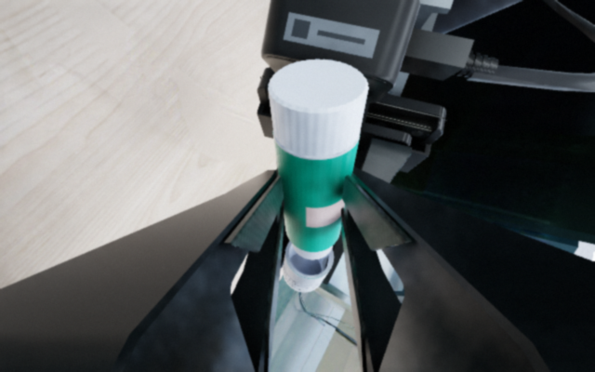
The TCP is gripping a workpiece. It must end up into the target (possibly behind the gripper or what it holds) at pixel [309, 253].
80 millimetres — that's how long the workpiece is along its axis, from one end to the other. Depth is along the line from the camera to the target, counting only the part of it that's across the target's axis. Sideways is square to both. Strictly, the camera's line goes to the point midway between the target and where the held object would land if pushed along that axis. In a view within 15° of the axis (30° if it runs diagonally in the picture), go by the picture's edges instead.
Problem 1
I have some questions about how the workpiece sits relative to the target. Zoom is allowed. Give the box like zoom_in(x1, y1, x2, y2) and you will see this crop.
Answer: zoom_in(210, 110, 420, 320)
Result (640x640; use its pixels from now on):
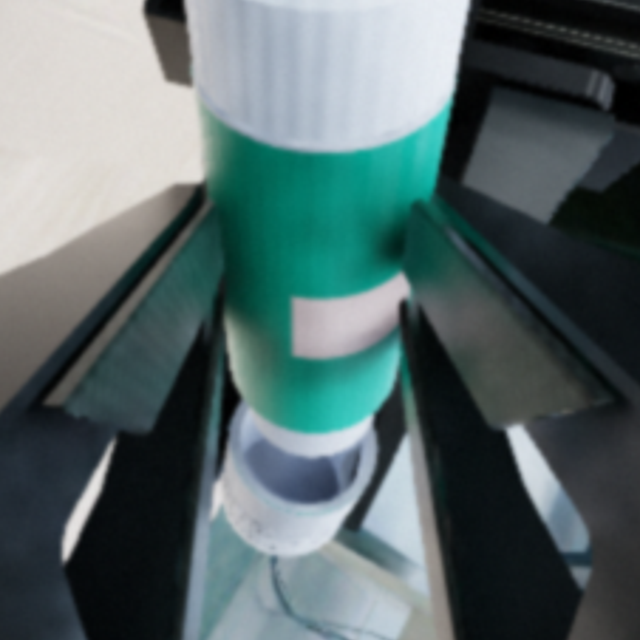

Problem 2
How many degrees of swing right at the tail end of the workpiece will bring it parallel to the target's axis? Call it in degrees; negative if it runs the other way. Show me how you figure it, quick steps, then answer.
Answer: Leading end at (311, 396)
50 mm back along its center line: (319, 178)
If it were straight, that would be at (380, 207)
The difference has a component of 68.2 px left
At about 9.52 px/mm, that's 68.2 / 9.52 = 7.2 mm
Its tail end leans asin(7.2 / 50) = 8° that way, so its leading end points right
=> 8

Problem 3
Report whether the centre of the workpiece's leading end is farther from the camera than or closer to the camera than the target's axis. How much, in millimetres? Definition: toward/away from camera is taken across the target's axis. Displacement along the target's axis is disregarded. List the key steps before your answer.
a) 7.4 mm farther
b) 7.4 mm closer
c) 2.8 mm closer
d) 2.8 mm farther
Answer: Leading end at (311, 396), target at (304, 439)
Gap along the axis ≈ 10.6 mm
Pushed straight in, it lands at (302, 421)
Its miss has a component of 16.2 px farther from the camera
Scale that way ≈ 5.69 px/mm
Offset = 16.2 / 5.69 = 2.8 mm
=> d

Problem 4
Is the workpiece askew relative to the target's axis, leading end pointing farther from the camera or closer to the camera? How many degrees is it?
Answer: Closer, 2 degrees

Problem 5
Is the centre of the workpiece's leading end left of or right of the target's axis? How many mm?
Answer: Left, 1.2 mm
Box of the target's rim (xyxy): [239, 379, 367, 504]
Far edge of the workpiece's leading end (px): (331, 344)
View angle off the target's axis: 21 degrees
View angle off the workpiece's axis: 27 degrees
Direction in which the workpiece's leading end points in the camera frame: [0.03, 0.63, 0.78]
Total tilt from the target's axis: 8 degrees
